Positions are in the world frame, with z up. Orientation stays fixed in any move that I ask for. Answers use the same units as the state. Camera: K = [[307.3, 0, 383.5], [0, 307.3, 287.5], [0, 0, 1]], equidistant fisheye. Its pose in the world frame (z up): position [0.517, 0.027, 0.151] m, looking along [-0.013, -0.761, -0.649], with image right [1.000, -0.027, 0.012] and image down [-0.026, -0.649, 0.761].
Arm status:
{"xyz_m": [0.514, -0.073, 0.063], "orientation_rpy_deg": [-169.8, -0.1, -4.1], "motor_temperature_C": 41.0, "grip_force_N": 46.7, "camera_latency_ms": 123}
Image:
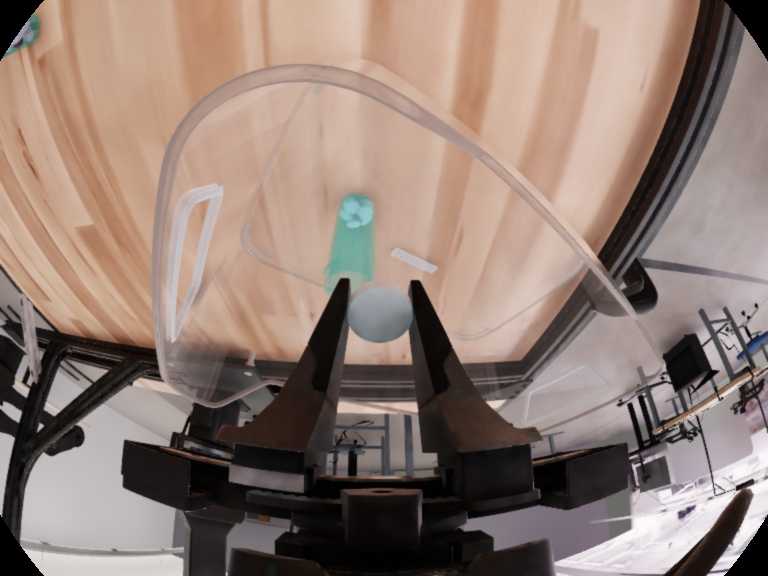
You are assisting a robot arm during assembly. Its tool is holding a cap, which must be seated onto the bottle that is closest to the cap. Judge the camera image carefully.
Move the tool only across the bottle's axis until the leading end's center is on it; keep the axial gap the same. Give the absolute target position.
[0.501, -0.073, 0.063]
